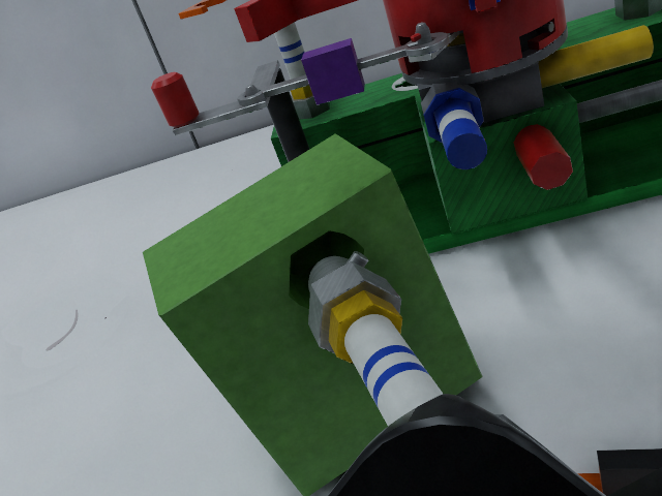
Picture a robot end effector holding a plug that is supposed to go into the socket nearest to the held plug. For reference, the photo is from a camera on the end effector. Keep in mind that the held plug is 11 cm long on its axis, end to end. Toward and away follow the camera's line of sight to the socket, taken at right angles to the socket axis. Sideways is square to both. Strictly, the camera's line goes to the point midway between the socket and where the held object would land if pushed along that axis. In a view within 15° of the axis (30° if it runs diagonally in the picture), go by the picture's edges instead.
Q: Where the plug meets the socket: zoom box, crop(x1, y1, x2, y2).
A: crop(220, 210, 490, 480)
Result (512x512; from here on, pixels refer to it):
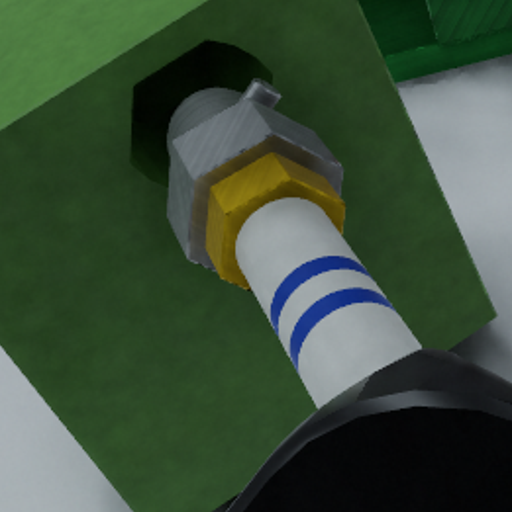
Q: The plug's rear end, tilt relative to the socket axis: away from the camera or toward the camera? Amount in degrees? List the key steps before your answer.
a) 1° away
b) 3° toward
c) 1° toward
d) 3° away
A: If it were straight, the plug would be seen about 34° from end-on
It's seen about 31° from end-on
Its rear end leans 34 - 31 = 3° toward the camera, so its leading end points away from the camera
Final answer: b
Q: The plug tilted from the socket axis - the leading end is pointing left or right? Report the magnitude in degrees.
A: 4° right
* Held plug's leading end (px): [211, 127]
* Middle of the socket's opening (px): [202, 118]
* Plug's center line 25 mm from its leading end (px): [259, 203]
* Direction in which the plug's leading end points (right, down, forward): [-0.27, -0.39, 0.88]
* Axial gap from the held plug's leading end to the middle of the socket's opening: 3.2 mm
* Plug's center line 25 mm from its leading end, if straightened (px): [274, 202]
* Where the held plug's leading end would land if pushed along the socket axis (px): [203, 118]
